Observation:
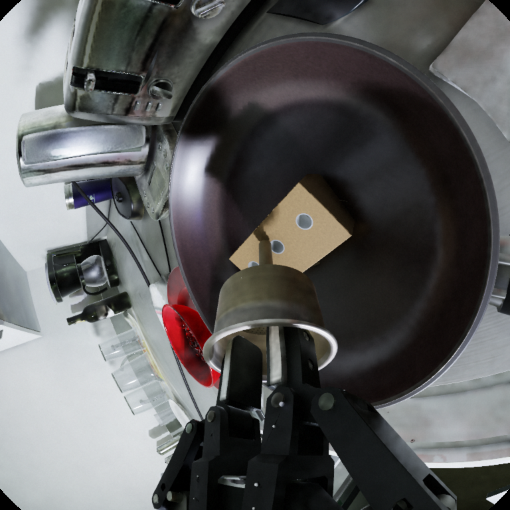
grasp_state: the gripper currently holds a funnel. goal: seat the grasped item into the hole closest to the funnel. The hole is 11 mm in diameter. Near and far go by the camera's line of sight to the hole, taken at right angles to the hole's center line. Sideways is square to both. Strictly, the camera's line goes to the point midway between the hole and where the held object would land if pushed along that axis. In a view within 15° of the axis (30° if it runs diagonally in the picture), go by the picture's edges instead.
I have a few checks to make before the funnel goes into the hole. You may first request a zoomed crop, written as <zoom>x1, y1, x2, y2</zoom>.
<zoom>190, 210, 290, 310</zoom>
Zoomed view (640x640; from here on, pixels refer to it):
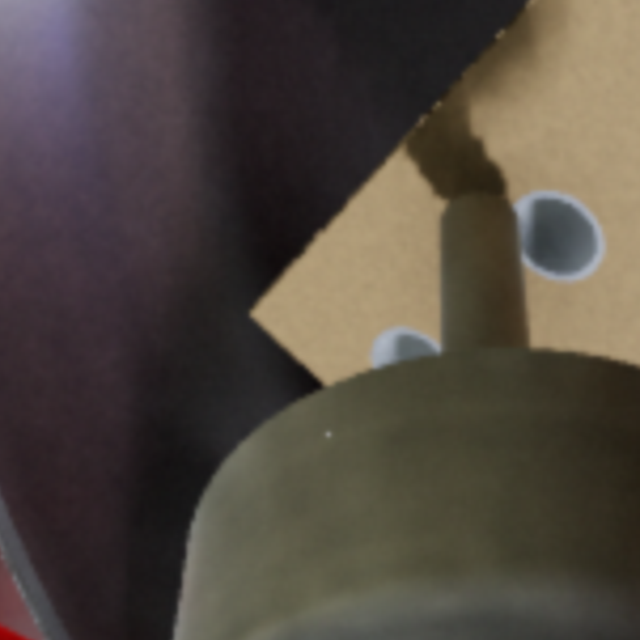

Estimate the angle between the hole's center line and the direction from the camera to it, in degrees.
37°

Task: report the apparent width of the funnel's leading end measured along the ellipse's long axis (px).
81 px

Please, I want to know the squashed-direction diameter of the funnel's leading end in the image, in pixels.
65 px

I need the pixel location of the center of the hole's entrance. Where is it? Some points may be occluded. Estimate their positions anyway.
(555, 236)

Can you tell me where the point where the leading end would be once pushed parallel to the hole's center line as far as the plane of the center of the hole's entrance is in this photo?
(494, 207)

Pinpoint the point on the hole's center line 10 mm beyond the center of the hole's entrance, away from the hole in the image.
(525, 277)

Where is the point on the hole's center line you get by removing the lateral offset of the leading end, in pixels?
(541, 255)

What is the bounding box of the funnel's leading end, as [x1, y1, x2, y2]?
[438, 192, 519, 257]

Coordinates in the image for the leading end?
(479, 225)
